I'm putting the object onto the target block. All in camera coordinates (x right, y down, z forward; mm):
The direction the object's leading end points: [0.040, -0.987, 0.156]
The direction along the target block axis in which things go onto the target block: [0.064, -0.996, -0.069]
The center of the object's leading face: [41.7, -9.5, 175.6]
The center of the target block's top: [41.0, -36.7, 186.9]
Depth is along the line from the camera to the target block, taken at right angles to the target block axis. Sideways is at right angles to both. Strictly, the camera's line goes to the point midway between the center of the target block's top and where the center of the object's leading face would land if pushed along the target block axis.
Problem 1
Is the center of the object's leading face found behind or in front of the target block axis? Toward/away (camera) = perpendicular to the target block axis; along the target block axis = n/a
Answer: In front
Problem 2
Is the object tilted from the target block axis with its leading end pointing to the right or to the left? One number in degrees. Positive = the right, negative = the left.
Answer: -4
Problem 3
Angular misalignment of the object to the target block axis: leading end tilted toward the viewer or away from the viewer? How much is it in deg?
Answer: 12 deg away
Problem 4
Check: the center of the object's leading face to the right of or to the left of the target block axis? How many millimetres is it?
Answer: 5.2 mm right
